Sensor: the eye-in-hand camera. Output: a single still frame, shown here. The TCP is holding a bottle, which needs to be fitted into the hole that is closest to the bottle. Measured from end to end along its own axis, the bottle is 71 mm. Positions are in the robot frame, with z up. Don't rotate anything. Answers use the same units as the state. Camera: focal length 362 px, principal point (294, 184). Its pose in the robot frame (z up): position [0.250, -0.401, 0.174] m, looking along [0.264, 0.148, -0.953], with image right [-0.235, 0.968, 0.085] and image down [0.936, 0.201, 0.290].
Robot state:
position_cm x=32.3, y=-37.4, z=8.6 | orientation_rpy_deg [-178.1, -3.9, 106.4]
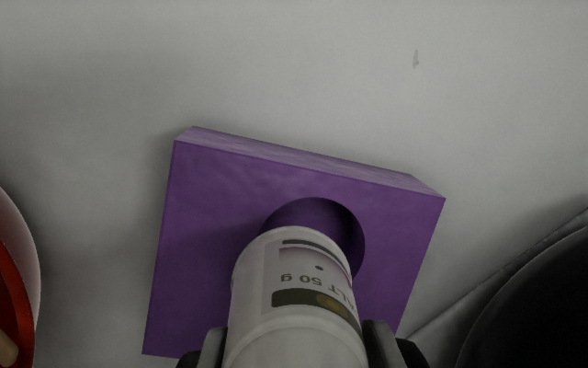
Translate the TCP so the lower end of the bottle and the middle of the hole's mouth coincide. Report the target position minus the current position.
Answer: x=-0.7, y=0.8, z=-1.5
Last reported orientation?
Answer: [-178.1, -3.9, 106.4]
